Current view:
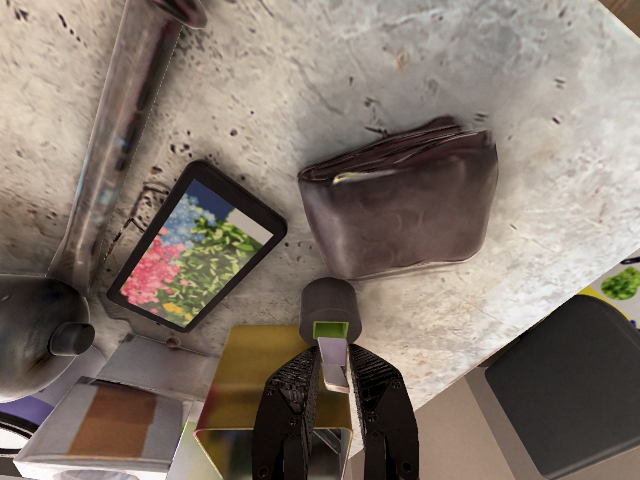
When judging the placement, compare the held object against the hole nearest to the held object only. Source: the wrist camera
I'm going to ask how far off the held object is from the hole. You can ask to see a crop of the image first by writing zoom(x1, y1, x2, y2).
zoom(270, 270, 390, 390)
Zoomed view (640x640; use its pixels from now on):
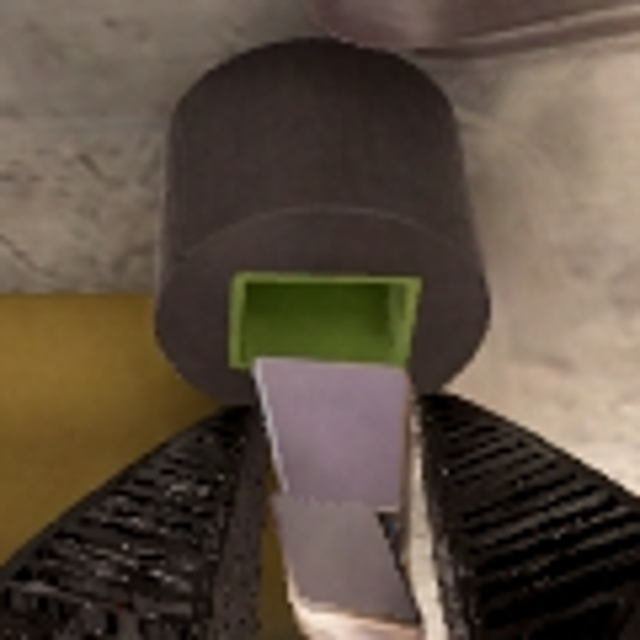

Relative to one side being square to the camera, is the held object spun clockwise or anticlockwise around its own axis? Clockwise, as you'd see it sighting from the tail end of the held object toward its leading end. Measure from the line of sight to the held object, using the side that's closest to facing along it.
anticlockwise

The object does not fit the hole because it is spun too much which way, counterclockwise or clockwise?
counterclockwise

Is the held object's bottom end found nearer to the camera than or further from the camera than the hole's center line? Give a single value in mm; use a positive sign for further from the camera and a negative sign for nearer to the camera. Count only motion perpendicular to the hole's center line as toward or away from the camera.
-3

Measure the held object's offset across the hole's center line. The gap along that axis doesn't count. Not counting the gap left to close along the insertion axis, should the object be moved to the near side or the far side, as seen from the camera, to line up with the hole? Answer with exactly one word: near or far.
far

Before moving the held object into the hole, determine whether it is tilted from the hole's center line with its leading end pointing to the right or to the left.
right

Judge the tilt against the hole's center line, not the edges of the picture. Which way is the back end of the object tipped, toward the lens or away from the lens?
Away from the lens

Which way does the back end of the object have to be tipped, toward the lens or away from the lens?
Toward the lens
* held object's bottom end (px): (336, 387)
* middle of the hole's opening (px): (322, 324)
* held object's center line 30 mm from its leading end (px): (315, 612)
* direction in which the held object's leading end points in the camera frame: [0.13, -0.67, 0.73]
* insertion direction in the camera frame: [-0.01, -0.55, 0.84]
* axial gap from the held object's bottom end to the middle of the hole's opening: 14 mm
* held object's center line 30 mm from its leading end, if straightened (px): (348, 597)
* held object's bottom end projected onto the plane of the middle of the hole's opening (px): (331, 309)
